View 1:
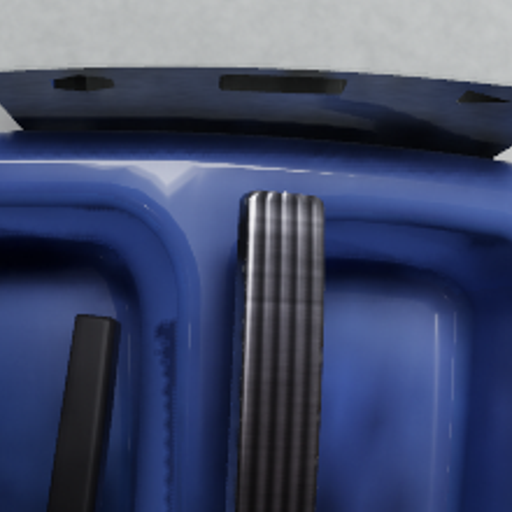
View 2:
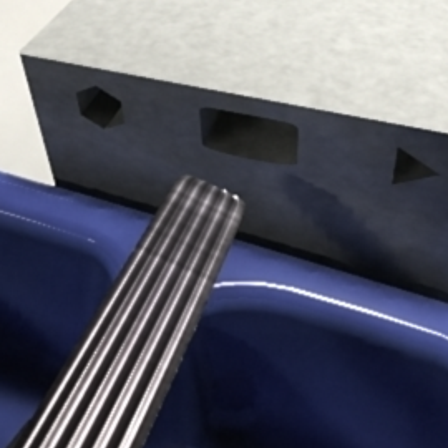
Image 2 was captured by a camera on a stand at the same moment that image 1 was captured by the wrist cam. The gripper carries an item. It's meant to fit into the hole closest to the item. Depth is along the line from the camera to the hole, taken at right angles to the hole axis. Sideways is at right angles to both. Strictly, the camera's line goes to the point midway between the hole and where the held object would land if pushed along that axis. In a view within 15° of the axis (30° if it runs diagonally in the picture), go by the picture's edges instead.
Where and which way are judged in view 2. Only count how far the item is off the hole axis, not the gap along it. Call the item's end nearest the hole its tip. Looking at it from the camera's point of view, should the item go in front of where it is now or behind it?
behind
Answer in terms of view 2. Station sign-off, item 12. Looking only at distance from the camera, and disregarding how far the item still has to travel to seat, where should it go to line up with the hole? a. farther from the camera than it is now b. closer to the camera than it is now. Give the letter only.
a
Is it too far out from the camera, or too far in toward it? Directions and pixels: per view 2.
Too far in toward the camera, 1.6 mm.
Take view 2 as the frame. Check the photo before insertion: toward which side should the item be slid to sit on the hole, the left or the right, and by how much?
The right, 1.2 mm
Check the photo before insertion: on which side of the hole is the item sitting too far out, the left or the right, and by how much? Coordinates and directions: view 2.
The left, 1.2 mm
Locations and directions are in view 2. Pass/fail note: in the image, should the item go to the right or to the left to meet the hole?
To the right
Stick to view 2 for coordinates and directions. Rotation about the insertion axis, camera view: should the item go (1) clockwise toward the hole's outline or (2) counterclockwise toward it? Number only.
2
